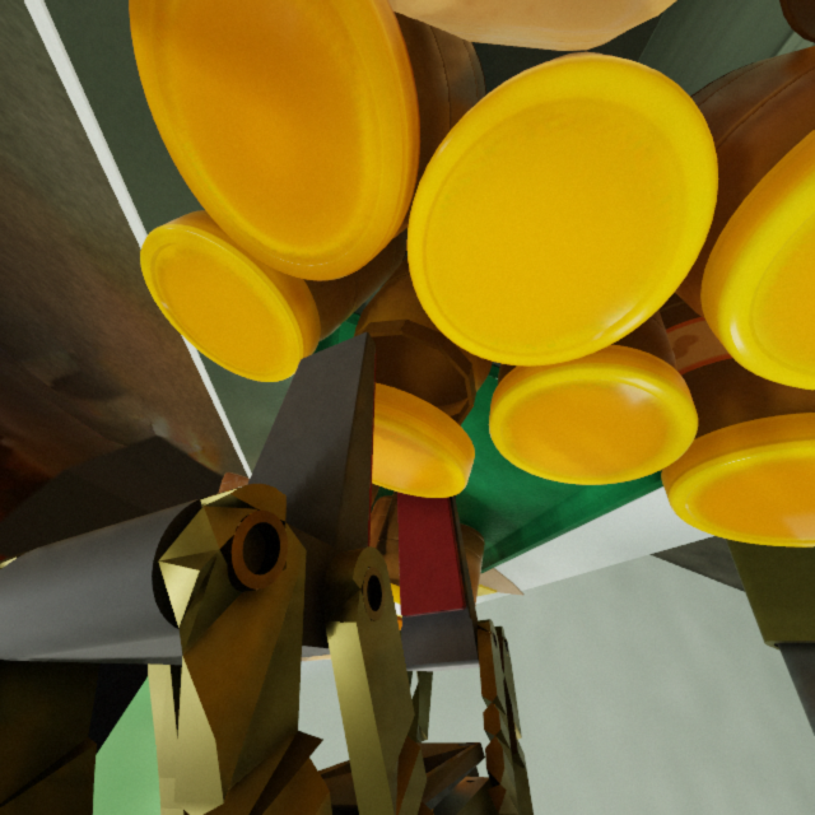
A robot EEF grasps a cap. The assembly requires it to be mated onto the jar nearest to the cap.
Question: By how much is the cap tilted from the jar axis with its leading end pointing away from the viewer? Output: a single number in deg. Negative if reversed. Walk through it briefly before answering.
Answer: Leading end at [391, 435]
10 mm back along its center line: [380, 460]
If it were straight, that would be at [381, 458]
The difference has a component of 2.3 px away from the viewer
At about 1.47 px/mm, that's 2.3 / 1.47 = 1.6 mm
Its back end leans asin(1.6 / 10) = 9° that way, so its leading end points toward the viewer
So: -9

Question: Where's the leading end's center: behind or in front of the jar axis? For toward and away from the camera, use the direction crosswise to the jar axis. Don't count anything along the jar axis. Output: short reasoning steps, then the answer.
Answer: Leading end at [391, 435], jar at [402, 391]
Gap along the axis ≈ 15.7 mm
Pushed straight on, it lands at [404, 404]
Its miss has a component of 10.4 px away from the viewer
Scale that way ≈ 1.74 px/mm
Offset = 10.4 / 1.74 = 6.0 mm
So: behind
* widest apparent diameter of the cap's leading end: 170 px
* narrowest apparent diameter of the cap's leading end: 74 px
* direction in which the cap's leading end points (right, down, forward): [0.32, -0.79, 0.51]
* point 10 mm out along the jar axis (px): [393, 411]
